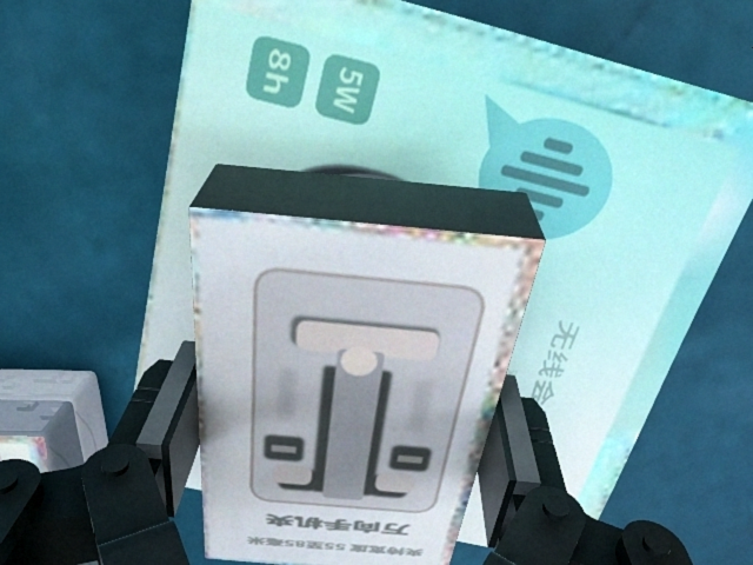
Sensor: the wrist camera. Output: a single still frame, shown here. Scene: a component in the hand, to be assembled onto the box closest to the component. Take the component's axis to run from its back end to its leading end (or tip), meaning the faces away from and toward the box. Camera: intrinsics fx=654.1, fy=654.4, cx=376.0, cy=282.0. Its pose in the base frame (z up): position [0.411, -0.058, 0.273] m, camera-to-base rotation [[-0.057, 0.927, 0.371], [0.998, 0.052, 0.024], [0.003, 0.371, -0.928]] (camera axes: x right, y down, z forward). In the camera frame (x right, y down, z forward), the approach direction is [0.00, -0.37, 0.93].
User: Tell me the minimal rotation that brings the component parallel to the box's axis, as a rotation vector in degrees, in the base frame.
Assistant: [-1, -10, 0]
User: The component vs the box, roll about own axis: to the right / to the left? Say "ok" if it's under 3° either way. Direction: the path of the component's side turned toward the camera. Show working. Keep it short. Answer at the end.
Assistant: Across its leading end, its midline runs from (219, 353) to (480, 380)
Matched to the box, that would run from (220, 339) to (475, 393)
So it's rolled about 8° to the left
Answer: left
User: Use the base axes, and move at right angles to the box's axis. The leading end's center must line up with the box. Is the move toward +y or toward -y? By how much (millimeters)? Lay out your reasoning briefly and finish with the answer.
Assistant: Move to the right ≈ 20.6 mm, along [-0.10, 0.99, 0.00]
Move further from the camera ≈ -4.2 mm, along [0.99, 0.10, 0.00]
y: 20.6 × 0.99 + -4.2 × 0.1 = 20.0 mm
Answer: 20.0 mm +y
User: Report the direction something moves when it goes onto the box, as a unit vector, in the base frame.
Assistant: [0.00, 0.00, -1.00]
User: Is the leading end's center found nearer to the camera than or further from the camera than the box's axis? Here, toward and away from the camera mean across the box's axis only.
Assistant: further
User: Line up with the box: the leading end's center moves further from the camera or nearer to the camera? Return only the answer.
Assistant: nearer
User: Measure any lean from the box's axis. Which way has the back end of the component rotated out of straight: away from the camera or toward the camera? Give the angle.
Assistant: Away from the camera, 10°
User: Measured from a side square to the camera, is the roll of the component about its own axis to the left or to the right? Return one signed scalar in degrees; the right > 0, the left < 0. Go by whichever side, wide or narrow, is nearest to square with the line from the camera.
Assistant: 1
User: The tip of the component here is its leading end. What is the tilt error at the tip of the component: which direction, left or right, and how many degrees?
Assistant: Right, 2°
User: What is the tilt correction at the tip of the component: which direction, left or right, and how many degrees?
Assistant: Left, 2°
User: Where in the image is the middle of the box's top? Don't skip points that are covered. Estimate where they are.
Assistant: (421, 313)
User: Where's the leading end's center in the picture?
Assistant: (350, 367)
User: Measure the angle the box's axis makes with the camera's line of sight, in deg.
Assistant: 25
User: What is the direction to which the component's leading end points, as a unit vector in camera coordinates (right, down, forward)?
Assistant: [0.03, -0.53, 0.85]
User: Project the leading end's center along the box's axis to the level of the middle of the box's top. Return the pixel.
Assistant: (353, 328)
